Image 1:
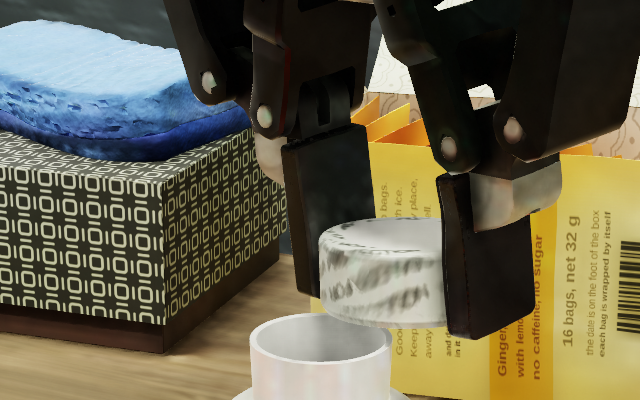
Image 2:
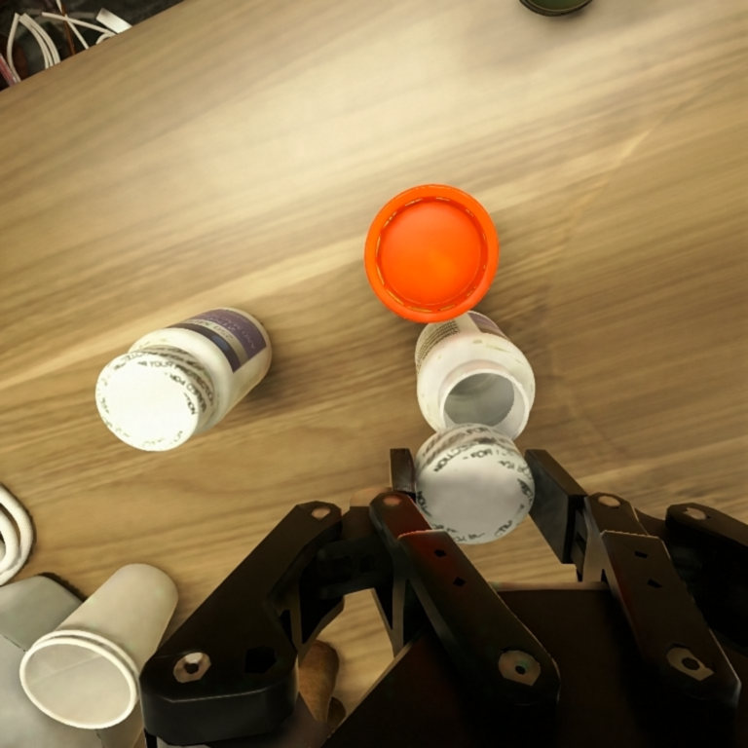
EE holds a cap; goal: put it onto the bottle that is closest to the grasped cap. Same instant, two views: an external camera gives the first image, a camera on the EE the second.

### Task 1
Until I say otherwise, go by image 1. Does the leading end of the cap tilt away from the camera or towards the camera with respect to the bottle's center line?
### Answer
Towards
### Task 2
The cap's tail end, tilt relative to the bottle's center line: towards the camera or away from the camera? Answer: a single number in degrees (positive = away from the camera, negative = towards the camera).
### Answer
5
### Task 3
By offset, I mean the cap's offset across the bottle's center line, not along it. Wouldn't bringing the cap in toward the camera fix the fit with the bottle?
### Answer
Yes
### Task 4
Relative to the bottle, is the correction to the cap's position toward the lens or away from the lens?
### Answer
Toward the lens
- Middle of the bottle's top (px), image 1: (321, 337)
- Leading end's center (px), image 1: (407, 308)
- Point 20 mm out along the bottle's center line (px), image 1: (320, 250)
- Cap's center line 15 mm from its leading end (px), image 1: (407, 242)
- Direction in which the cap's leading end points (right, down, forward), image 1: [0.01, 0.98, 0.21]
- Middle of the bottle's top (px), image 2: (484, 411)
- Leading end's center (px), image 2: (465, 469)
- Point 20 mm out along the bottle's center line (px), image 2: (494, 435)
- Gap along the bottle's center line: 2.8 mm
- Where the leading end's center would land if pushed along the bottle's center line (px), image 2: (464, 465)
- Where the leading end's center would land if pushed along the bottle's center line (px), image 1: (407, 319)
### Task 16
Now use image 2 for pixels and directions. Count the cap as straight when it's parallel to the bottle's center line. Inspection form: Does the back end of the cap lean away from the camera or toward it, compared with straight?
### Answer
The back end leans 4° away from the camera.
